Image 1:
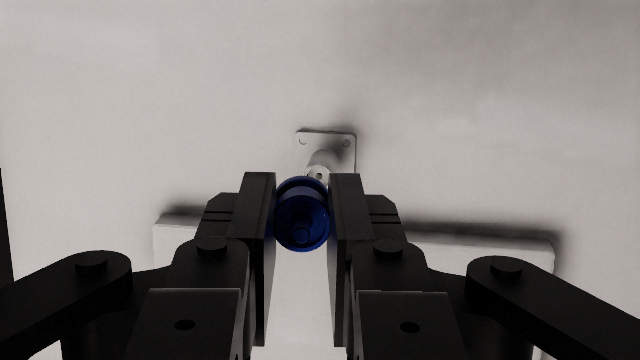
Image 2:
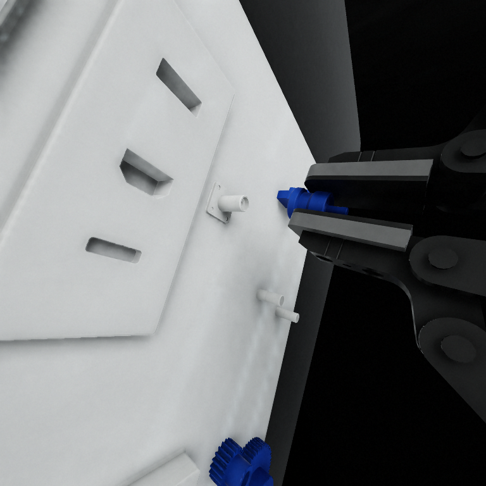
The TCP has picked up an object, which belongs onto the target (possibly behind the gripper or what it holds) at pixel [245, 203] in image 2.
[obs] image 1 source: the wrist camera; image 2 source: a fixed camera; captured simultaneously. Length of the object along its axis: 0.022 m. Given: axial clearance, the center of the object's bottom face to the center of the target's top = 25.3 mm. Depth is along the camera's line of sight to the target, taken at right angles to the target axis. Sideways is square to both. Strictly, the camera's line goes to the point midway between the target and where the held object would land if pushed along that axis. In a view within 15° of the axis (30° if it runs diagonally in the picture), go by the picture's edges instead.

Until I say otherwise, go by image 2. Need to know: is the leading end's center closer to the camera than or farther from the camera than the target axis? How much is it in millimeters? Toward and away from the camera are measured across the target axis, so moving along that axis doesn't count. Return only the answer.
farther, 2.1 mm
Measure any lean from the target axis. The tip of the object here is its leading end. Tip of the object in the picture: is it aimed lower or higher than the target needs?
higher
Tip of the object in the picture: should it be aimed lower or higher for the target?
lower
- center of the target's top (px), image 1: (317, 178)
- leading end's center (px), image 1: (301, 204)
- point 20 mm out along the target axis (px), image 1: (307, 204)
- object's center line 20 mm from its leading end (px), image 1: (301, 233)
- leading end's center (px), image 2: (294, 203)
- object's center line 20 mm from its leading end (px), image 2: (342, 211)
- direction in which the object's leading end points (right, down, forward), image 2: [-0.78, -0.25, 0.58]
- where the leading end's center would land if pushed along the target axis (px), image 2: (247, 204)
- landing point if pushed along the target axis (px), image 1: (315, 171)
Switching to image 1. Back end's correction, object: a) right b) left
b
